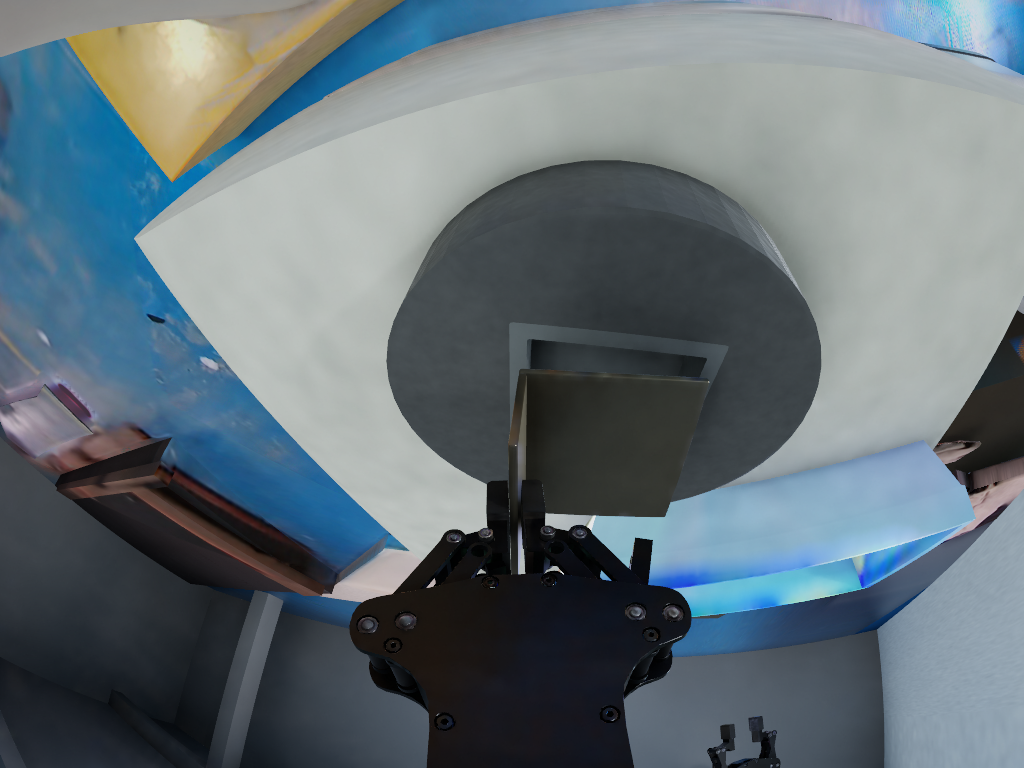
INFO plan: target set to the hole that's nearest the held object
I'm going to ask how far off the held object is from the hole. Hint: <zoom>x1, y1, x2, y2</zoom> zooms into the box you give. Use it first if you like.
<zoom>440, 180, 860, 600</zoom>
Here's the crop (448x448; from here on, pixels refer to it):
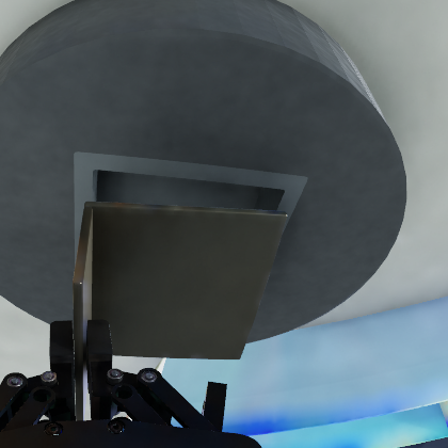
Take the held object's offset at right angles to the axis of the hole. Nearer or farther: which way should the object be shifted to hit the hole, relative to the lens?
Farther
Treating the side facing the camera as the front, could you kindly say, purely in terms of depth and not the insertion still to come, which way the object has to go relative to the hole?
Toward the back
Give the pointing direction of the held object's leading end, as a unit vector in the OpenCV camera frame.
[0.10, -0.59, 0.80]
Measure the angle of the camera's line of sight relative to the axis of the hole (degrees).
52
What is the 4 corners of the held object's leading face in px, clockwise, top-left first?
[84, 199], [286, 210], [239, 355], [84, 349]
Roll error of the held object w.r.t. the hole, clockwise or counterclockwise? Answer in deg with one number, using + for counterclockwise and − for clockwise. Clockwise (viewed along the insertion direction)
2
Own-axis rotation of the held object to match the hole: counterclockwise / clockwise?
clockwise
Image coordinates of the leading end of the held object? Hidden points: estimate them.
[175, 290]
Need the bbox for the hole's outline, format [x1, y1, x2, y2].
[88, 169, 285, 304]
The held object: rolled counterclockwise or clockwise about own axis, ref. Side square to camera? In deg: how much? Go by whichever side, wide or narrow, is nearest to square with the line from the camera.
10 degrees clockwise
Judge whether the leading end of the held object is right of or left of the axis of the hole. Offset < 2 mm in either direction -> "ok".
ok
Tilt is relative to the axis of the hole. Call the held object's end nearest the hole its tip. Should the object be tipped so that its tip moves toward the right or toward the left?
Its tip should move toward the right.
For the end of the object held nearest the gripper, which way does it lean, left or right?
right
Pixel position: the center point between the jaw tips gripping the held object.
[79, 337]
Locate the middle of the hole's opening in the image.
[175, 248]
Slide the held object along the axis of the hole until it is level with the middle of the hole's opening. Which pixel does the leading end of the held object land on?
[175, 234]
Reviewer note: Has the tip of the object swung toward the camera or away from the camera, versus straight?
The tip has swung 12° away from the camera.
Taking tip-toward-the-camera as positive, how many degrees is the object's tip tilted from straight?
-12 degrees
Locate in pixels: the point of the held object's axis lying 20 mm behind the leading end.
[177, 329]
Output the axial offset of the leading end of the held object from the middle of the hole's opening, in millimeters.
27.7
